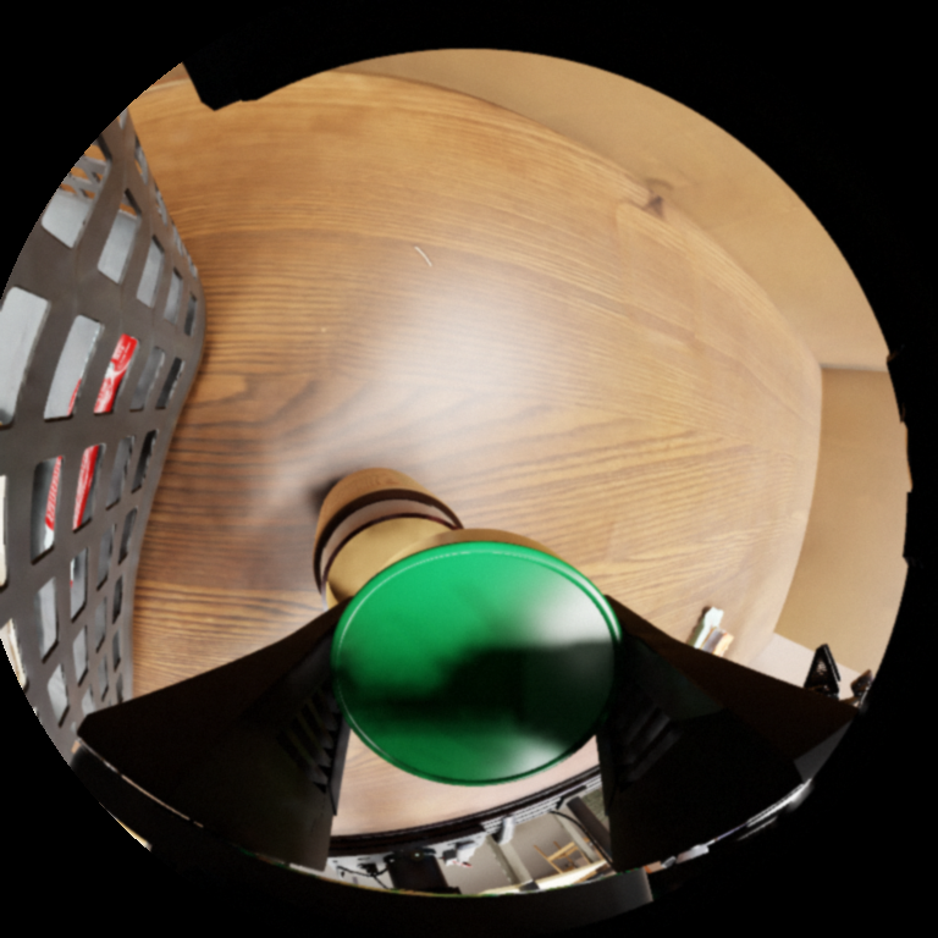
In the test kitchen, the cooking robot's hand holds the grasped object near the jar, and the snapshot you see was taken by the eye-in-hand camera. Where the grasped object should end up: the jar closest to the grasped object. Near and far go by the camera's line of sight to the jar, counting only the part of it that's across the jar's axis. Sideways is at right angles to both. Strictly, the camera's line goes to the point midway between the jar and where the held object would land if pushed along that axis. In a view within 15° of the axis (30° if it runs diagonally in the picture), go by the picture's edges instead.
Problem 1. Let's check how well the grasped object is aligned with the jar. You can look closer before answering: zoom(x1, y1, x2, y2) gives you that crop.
zoom(220, 430, 650, 860)
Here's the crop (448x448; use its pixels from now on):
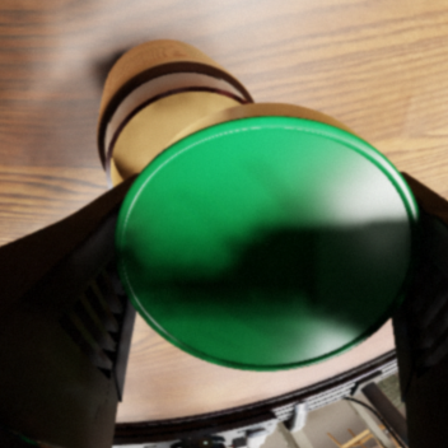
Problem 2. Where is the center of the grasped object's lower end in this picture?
(267, 230)
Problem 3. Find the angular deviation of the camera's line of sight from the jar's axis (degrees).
31
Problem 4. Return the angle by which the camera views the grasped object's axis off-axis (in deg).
26
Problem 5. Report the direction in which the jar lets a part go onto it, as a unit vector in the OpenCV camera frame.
[-0.37, -0.15, 0.92]
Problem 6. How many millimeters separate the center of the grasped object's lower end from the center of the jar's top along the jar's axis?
37.6 mm
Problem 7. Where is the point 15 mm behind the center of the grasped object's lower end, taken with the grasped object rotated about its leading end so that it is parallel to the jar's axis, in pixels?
(293, 266)
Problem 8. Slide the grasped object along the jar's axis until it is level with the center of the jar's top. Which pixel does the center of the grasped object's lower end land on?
(224, 165)
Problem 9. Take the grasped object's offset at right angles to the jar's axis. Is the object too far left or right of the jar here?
right
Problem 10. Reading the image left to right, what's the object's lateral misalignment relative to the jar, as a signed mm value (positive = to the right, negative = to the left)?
+10.2 mm
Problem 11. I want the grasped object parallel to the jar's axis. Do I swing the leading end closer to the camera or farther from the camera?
closer
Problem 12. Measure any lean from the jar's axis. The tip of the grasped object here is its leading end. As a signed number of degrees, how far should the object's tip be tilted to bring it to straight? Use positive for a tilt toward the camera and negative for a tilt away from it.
+21°
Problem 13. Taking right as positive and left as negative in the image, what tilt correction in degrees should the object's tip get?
-14°
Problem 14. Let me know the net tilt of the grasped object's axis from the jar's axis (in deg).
25
